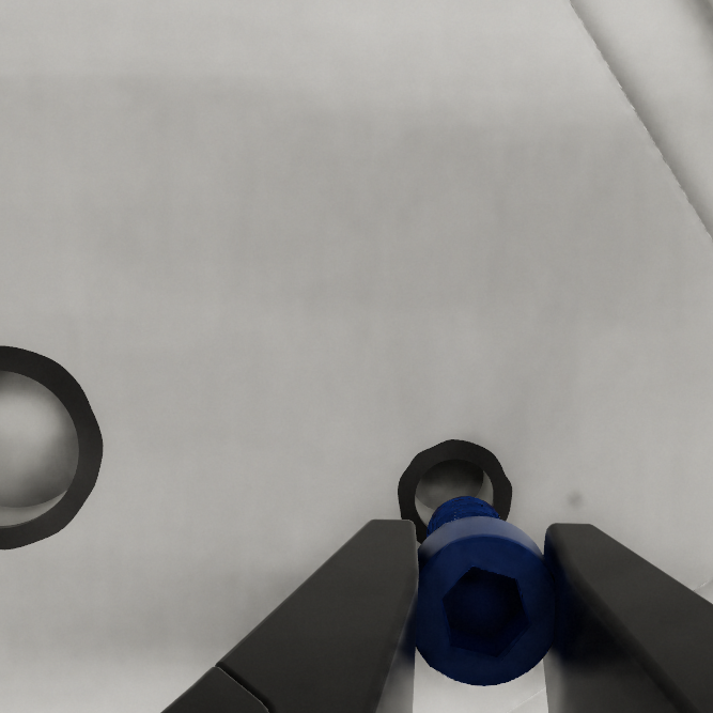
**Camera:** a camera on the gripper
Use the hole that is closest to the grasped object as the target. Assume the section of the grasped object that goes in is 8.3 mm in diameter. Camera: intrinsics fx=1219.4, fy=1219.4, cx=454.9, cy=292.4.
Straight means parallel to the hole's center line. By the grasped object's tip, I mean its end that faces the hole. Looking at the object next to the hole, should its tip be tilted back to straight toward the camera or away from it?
Its tip should be tilted back toward the camera.

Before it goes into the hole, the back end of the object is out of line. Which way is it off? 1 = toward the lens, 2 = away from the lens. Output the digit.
1

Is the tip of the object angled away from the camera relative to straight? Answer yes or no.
yes

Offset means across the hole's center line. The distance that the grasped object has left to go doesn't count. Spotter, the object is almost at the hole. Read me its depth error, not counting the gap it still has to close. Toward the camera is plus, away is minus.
-3 mm

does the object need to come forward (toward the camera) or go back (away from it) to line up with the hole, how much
forward, 3 mm

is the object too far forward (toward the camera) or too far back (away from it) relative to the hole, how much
too far back, 3 mm
